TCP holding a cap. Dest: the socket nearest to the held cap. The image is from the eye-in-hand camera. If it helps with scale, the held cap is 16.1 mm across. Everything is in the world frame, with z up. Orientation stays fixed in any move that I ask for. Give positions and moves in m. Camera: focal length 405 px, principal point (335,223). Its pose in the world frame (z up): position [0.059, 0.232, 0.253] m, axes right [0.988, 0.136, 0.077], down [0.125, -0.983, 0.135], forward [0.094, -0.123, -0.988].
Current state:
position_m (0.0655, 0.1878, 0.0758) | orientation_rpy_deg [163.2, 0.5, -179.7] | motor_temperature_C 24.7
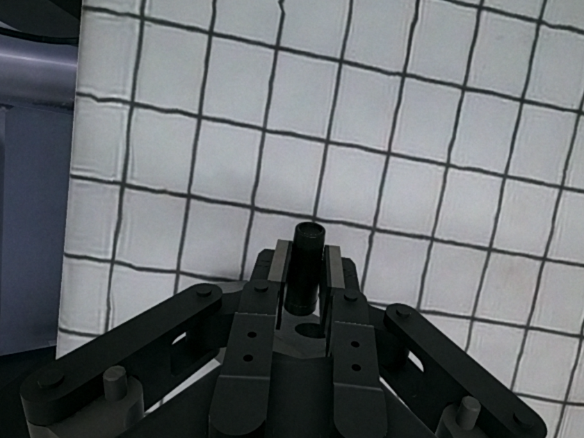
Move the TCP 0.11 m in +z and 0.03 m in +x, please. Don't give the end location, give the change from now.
(0.0300, 0.0000, 0.1100)

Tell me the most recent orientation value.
[163.2, 0.5, -179.7]
